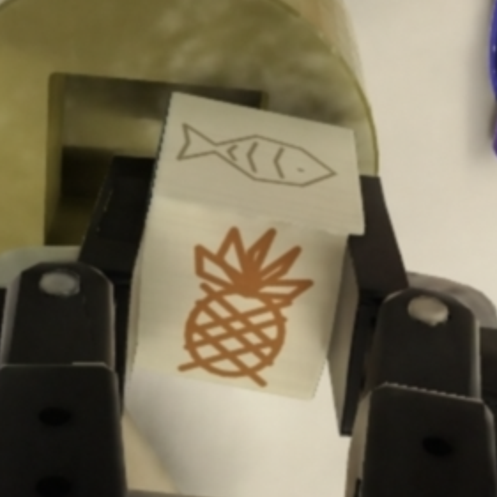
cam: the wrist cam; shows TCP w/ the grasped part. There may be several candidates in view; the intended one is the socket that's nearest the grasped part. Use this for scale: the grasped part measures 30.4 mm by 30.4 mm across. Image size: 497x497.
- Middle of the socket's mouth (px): (152, 175)
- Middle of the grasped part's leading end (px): (242, 187)
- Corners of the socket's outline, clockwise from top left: (48, 71), (269, 91), (247, 269), (43, 253)
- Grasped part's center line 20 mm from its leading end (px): (238, 258)
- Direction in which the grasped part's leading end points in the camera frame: [-0.02, -0.43, 0.90]
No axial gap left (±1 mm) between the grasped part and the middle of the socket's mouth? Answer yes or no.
No
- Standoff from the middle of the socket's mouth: 3.1 mm
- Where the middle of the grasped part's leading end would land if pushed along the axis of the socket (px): (242, 177)
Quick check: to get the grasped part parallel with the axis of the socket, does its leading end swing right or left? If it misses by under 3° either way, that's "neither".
neither
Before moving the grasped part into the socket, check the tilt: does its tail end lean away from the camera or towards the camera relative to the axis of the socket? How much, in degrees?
0°
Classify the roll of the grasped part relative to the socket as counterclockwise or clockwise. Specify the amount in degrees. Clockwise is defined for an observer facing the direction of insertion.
7° clockwise
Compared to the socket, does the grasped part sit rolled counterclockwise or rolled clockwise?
Clockwise
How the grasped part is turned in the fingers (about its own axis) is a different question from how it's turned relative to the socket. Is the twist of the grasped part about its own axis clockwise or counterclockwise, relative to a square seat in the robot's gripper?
Clockwise
